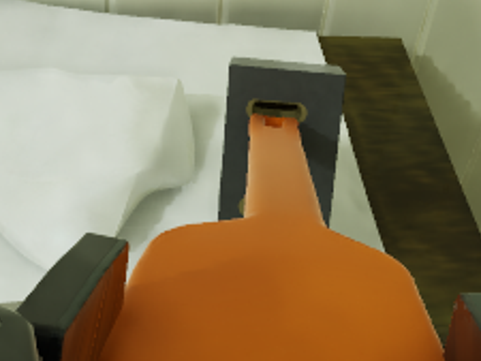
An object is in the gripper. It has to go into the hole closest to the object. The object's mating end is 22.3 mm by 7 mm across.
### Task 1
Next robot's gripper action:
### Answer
Move the object 1 mm to the right and 5 mm toward the top of the picture. Then guide it straight in.
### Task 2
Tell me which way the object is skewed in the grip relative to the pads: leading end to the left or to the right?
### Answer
left
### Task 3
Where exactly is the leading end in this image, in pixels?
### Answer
[273, 122]
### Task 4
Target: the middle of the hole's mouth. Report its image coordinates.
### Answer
[276, 111]
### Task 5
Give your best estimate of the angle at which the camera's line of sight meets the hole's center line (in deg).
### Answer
10
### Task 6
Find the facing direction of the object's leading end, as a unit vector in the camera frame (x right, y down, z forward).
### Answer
[-0.03, -0.24, 0.97]
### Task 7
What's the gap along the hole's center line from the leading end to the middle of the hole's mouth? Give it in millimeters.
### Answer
Unclear from nearly end-on: about 0 to 26 mm. A side view would settle it.
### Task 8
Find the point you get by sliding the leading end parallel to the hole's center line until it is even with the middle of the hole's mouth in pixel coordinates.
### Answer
[273, 121]
